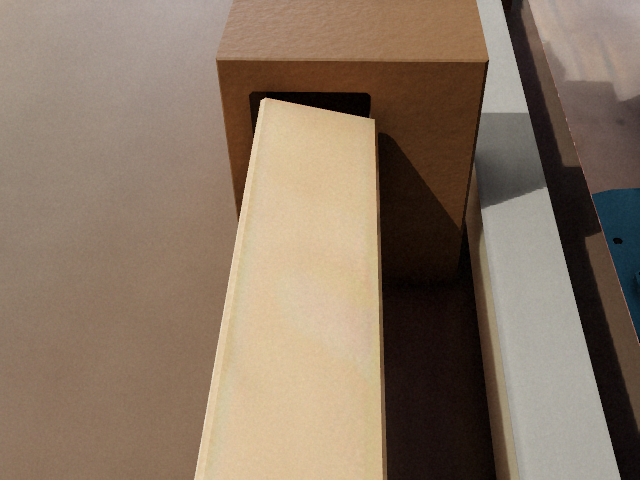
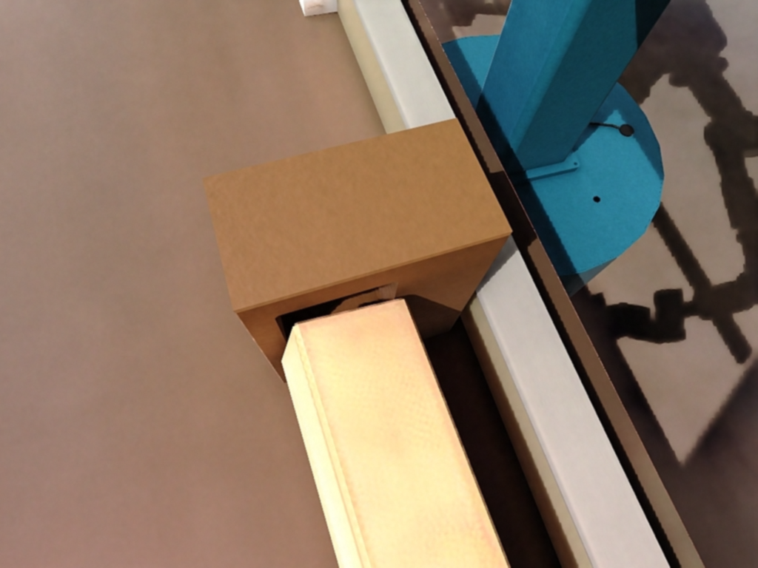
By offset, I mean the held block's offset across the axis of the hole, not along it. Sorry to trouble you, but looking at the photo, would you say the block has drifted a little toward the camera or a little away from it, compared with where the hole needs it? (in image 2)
away
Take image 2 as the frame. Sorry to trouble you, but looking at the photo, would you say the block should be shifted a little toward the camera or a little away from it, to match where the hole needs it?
toward
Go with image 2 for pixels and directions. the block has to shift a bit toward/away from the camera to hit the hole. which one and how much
toward, 2.0 mm
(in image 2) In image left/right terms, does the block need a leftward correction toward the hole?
No
